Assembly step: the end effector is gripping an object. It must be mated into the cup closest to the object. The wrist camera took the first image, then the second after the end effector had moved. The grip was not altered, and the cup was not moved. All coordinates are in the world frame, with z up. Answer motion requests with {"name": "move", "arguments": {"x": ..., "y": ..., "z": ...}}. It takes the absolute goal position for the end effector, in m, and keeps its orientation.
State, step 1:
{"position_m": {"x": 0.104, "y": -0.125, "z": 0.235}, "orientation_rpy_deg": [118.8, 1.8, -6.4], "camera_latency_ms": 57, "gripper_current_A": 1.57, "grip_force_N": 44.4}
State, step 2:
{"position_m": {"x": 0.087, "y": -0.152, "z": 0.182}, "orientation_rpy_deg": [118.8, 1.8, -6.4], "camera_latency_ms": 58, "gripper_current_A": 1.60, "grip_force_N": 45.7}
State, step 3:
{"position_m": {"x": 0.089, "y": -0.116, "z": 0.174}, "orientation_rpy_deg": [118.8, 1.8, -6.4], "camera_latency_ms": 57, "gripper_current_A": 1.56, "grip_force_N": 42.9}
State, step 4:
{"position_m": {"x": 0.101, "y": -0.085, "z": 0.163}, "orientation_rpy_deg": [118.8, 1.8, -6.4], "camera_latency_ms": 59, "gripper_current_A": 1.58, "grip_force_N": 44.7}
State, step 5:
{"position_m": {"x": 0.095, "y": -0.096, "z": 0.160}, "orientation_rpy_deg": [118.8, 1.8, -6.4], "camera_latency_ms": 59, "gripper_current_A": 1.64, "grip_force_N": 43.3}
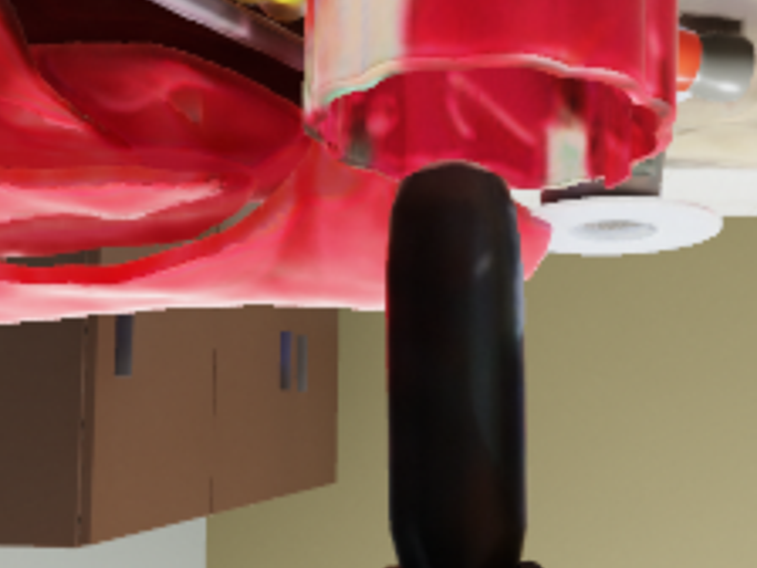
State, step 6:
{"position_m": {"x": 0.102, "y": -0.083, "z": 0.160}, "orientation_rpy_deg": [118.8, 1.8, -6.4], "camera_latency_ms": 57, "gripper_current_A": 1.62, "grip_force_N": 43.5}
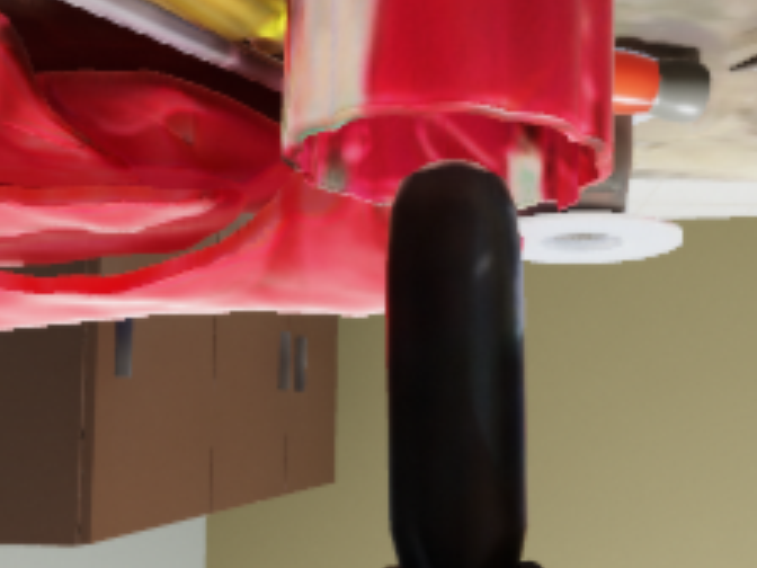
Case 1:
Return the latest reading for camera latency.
57 ms
